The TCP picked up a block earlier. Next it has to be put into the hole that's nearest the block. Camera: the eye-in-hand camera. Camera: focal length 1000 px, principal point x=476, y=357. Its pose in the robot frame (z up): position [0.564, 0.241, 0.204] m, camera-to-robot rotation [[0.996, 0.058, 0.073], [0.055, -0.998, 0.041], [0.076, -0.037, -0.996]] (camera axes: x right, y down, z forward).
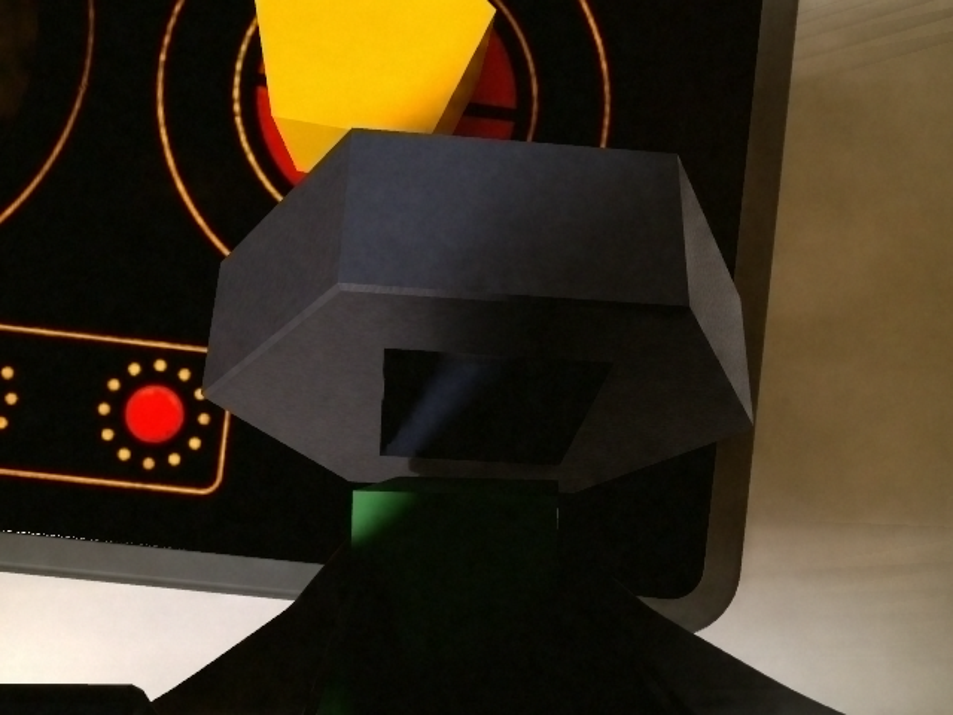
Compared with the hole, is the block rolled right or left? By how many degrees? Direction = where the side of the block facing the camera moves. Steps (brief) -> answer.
Across its leading end, its midline runs from x=378, y=482 to x=558, y=487
Matched to the hole, that would run from x=377, y=483 to x=556, y=486
So it's rolled about 10° left
Answer: 10° left
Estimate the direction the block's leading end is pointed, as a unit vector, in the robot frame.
[-0.03, 1.00, -0.03]
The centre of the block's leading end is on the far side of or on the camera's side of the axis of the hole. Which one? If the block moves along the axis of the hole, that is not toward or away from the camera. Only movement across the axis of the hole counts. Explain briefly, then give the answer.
Leading end at x=467, y=484, hole at x=483, y=414
Gap along the axis ≈ 9.2 mm
Pushed straight in, it lands at x=469, y=424
Its miss has a component of 10.5 px away from the camera
Scale that way ≈ 2.56 px/mm
Offset = 10.5 / 2.56 = 4.1 mm
Answer: Far side
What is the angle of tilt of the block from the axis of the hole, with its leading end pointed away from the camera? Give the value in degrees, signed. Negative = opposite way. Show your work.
If it were straight, the block would be seen about 72° from end-on
It's seen about 93° from end-on
Its rear end leans 93 - 72 = 21° away from the camera, so its leading end points towards the camera
Answer: -21
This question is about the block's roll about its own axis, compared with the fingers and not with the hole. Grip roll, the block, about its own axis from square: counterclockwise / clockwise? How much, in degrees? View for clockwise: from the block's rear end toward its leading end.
9° counterclockwise
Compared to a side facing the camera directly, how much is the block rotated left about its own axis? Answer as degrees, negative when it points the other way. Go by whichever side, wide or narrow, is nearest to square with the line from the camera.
5
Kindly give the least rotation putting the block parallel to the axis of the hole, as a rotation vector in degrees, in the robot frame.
[-21, -1, -2]
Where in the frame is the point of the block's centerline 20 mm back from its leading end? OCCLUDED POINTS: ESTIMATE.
x=464, y=626
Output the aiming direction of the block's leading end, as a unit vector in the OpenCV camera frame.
[0.02, -1.00, 0.07]
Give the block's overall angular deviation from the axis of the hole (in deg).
22
